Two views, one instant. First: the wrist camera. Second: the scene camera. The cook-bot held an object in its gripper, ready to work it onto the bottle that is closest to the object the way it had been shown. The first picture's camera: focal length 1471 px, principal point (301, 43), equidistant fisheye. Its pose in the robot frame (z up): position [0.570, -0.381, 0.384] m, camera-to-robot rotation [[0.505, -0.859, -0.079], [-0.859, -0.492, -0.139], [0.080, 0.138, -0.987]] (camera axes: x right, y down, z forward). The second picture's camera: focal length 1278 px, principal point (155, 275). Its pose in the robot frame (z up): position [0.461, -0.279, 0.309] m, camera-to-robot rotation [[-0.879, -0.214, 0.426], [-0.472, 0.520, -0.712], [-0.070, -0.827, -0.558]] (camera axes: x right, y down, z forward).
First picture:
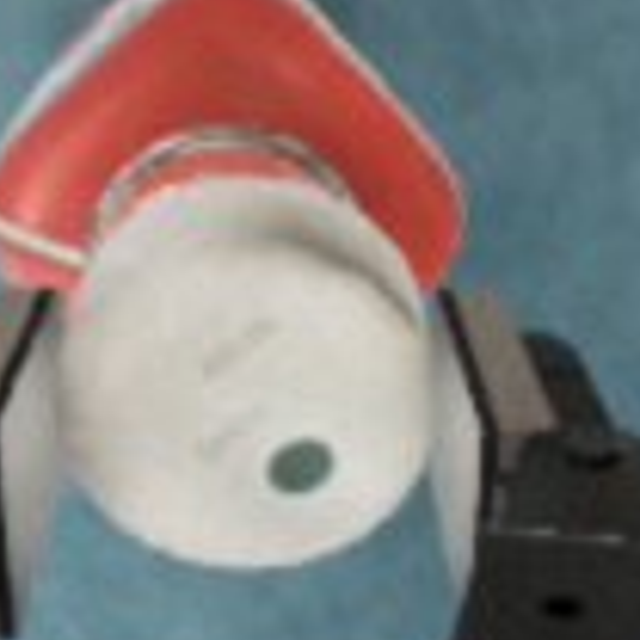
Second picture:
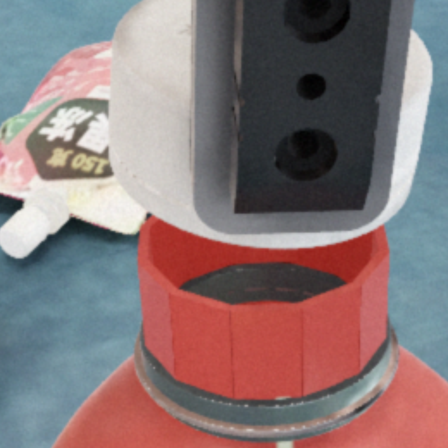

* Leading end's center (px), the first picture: (248, 340)
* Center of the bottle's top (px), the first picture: (231, 308)
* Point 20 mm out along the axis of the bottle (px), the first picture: (237, 365)
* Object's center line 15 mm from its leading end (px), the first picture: (246, 404)
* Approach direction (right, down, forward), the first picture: [-0.08, -0.14, 0.99]
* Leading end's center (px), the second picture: (259, 160)
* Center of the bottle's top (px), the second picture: (261, 238)
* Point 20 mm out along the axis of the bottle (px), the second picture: (257, 108)
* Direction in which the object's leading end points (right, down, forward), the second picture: [-0.06, 0.79, 0.61]
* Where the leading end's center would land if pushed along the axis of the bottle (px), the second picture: (261, 232)
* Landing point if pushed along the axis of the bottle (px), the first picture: (244, 309)
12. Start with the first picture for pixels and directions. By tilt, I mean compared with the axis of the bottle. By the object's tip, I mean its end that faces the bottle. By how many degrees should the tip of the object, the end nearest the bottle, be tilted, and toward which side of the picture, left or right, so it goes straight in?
4° to the left
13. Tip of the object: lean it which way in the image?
Left
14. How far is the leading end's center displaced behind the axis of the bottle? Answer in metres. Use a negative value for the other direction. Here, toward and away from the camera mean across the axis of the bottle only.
0.0004
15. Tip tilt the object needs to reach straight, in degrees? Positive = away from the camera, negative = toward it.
+7°
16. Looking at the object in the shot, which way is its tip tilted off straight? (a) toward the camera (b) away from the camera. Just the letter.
a
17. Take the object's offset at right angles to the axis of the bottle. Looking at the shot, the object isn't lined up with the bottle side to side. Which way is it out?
Right
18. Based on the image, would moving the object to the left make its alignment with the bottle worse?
No
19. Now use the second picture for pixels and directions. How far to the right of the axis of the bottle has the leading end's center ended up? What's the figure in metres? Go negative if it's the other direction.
0.0001
